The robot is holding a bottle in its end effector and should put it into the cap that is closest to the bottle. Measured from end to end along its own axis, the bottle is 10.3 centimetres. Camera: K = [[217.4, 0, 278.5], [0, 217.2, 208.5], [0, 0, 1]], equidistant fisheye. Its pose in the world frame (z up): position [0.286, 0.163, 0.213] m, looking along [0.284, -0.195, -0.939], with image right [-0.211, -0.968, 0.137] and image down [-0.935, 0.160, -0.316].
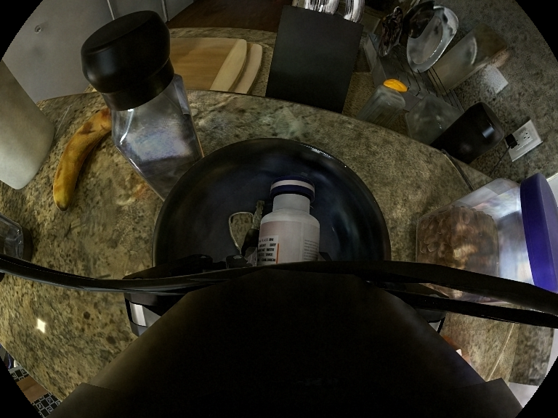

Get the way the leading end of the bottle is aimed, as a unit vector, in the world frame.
[0.96, -0.29, 0.01]
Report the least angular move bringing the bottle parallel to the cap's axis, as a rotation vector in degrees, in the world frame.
[0, 0, 0]
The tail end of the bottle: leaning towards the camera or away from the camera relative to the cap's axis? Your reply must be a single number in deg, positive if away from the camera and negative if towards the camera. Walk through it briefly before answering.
If it were straight, the bottle would be seen about 69° from end-on
It's seen about 69° from end-on
Its tail end leans 69 - 69 = 0°
So: 0
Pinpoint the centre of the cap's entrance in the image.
[292, 198]
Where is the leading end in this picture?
[291, 200]
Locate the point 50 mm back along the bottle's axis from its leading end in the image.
[287, 258]
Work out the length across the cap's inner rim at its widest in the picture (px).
39 px
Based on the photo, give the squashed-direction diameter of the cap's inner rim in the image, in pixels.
15 px
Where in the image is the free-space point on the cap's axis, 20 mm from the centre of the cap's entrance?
[290, 220]
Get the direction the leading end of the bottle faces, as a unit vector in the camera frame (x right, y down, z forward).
[0.08, -0.94, 0.32]
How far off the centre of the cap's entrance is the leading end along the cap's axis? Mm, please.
2.6 mm
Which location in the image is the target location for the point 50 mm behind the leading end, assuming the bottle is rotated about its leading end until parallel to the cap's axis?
[288, 258]
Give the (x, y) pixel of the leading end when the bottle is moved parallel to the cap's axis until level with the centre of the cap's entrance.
[291, 198]
